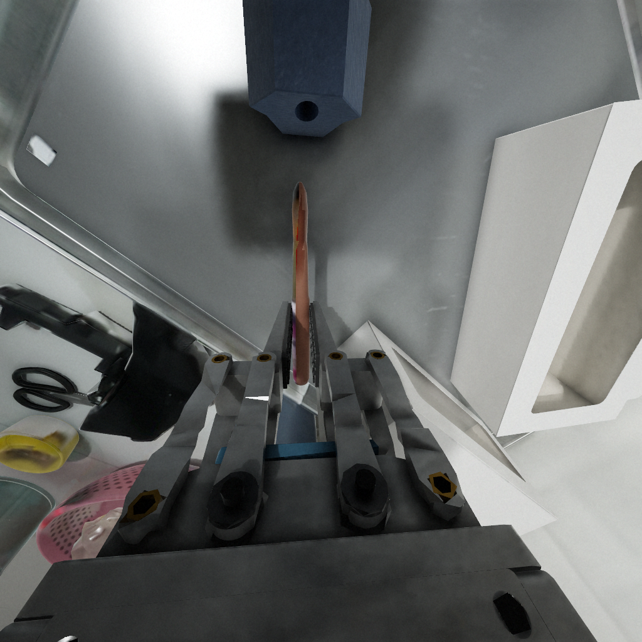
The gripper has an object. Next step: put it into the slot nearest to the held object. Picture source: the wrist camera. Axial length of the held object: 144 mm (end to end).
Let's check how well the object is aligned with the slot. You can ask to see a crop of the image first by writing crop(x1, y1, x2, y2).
crop(110, 50, 460, 400)
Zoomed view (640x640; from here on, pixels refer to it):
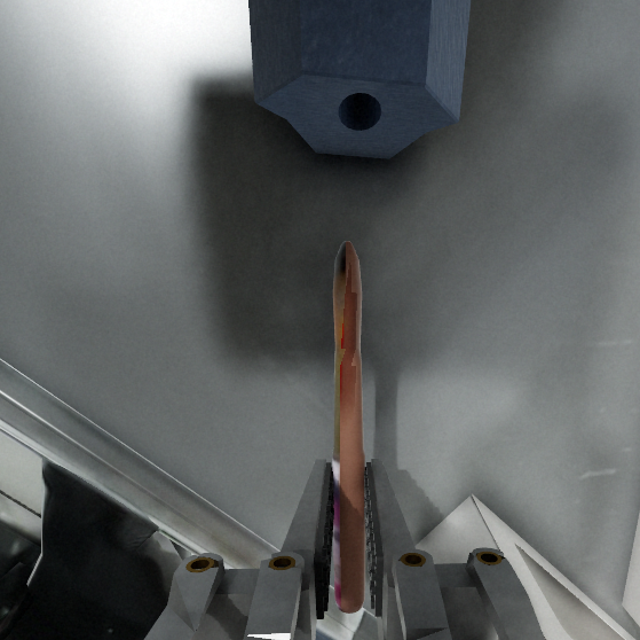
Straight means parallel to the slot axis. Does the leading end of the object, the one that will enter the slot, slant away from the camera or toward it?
away
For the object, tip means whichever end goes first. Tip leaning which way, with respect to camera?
Away from the camera.
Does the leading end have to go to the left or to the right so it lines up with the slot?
Right
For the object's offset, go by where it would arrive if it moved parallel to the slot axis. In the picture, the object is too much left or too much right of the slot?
Too much left
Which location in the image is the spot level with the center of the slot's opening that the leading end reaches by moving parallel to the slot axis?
(347, 110)
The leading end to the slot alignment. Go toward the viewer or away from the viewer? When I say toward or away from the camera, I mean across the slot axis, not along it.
Away
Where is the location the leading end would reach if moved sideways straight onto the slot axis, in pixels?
(357, 245)
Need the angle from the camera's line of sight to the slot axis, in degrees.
76°
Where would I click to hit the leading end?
(346, 244)
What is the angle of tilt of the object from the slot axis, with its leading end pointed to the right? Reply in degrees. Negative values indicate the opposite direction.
-1
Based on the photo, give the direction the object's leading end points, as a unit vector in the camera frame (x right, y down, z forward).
[0.02, -0.92, -0.40]
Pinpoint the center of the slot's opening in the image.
(359, 113)
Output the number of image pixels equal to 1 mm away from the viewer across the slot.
1.1
